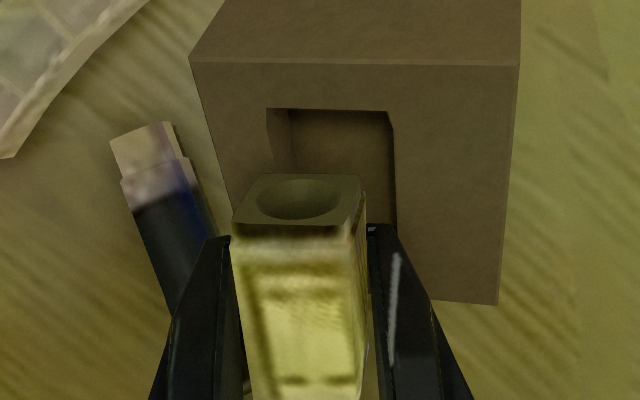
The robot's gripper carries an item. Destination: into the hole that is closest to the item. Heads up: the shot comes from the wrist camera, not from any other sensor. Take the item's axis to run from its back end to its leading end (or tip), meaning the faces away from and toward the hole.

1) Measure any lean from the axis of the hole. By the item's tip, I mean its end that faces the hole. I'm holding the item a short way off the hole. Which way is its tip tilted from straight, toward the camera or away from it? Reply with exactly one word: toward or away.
away

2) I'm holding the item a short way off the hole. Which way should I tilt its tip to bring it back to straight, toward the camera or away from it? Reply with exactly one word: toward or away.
toward

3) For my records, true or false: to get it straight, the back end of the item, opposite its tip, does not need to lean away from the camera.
False

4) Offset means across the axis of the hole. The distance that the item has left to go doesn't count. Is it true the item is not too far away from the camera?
No

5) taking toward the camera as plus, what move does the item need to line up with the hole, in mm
+11 mm

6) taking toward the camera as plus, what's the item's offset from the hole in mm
-11 mm
